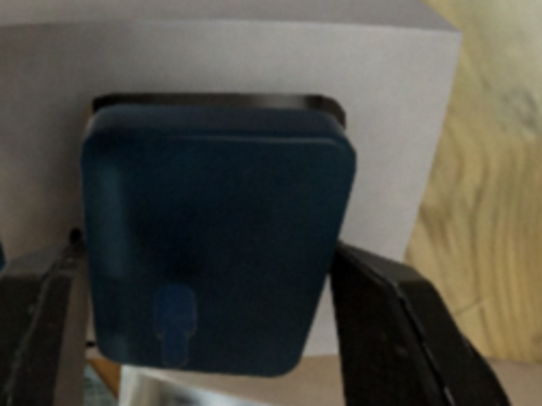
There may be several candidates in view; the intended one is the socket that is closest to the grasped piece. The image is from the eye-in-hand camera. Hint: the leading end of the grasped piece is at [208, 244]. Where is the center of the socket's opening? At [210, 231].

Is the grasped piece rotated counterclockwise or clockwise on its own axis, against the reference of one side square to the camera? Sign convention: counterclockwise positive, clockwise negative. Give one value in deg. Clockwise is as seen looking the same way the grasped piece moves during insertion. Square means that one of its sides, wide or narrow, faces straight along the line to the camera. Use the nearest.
-8
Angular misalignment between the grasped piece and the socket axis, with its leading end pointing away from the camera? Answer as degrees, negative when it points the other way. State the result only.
3
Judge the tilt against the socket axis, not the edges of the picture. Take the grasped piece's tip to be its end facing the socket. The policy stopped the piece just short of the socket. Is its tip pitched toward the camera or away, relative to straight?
Its tip is pitched away from the camera.
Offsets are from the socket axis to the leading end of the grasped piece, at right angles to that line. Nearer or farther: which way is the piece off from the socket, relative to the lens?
Nearer
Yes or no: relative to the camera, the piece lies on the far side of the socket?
No
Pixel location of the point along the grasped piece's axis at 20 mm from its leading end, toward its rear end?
[215, 315]
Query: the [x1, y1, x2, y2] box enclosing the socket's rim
[80, 92, 344, 328]
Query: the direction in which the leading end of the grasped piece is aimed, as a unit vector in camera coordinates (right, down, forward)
[0.03, -0.51, 0.86]
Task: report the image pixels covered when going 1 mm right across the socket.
4.7
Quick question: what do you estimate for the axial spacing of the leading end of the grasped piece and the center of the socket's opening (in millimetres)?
7.9
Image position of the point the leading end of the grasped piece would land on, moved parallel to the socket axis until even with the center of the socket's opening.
[206, 219]
